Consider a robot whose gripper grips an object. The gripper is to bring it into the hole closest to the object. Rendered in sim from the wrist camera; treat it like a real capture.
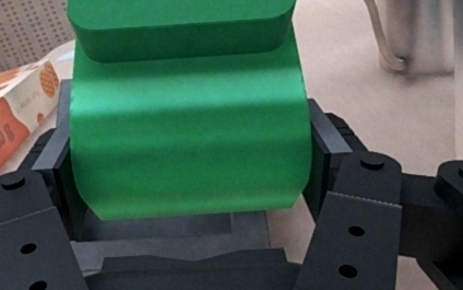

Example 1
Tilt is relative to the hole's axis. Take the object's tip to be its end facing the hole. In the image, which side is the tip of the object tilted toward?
Right

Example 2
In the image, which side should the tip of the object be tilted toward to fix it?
Left

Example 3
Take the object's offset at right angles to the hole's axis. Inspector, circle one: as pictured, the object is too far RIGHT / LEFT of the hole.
Right

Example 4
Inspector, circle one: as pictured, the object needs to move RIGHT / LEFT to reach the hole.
Left

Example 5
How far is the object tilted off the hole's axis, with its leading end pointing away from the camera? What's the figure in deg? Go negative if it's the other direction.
3.0

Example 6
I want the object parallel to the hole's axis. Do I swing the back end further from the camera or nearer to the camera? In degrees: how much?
Further, 3.0 deg

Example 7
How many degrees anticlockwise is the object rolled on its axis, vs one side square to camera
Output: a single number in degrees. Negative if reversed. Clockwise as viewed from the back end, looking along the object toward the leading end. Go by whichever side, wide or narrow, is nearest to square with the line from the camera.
-1.6

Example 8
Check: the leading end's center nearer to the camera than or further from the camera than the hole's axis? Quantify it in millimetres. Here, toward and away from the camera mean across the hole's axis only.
Nearer, 6 mm

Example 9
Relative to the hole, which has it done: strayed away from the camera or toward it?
toward
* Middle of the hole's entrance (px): [154, 165]
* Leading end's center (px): [191, 128]
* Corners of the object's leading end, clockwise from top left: [107, 62], [267, 51], [293, 208], [100, 221]
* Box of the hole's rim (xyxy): [74, 99, 235, 242]
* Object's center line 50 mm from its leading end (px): [183, 34]
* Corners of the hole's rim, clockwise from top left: [85, 107], [220, 99], [235, 232], [74, 242]
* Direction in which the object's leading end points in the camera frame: [0.03, 0.43, 0.90]
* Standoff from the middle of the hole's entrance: 36 mm
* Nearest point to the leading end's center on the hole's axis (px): [144, 121]
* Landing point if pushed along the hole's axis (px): [193, 171]
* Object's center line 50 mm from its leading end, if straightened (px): [188, 25]
